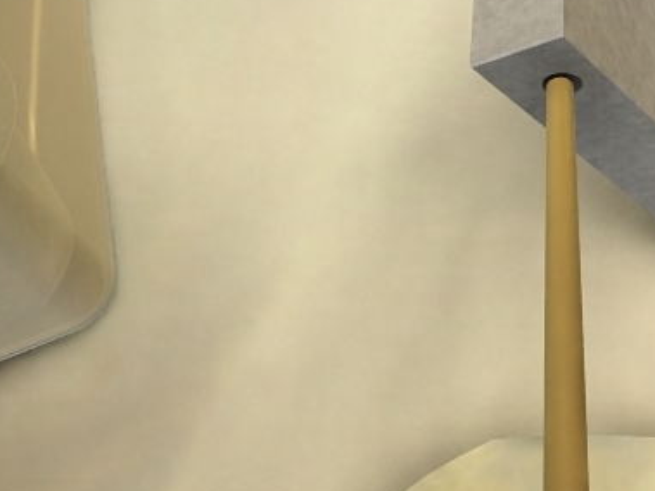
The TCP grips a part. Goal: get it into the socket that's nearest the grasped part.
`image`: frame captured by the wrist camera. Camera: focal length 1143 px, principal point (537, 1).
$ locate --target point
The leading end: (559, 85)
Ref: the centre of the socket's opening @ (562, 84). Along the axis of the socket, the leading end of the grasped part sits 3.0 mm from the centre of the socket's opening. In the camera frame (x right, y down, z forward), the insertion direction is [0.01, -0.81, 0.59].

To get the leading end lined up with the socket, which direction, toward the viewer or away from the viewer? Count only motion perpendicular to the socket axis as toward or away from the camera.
Away
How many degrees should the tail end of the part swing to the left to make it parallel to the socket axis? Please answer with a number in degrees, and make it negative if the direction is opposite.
1
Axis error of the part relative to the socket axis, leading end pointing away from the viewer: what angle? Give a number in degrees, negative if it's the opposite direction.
11
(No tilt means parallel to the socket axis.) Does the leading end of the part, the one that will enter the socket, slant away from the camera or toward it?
away
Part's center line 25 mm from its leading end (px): (562, 232)
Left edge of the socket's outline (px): (541, 84)
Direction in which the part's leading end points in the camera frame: [0.00, -0.68, 0.73]
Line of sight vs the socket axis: 58 degrees
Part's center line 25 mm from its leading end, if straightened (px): (559, 251)
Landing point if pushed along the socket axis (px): (560, 67)
